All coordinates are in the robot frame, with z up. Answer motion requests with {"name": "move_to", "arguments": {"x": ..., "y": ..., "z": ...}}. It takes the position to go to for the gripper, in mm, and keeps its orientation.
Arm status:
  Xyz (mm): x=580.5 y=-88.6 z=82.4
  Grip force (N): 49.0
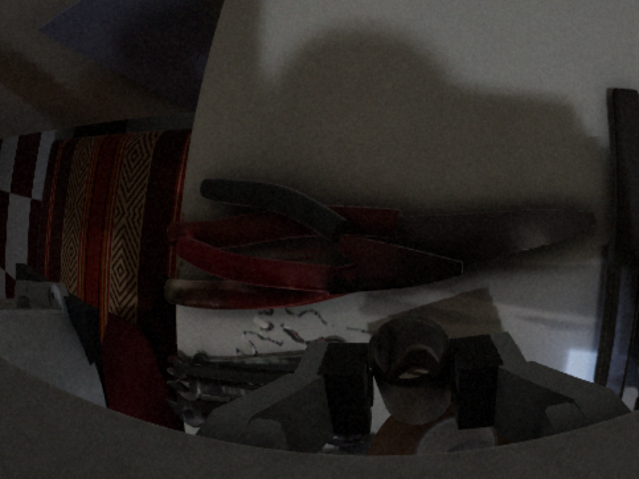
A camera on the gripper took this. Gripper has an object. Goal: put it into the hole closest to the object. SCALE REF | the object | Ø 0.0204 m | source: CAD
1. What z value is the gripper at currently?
82.4 mm
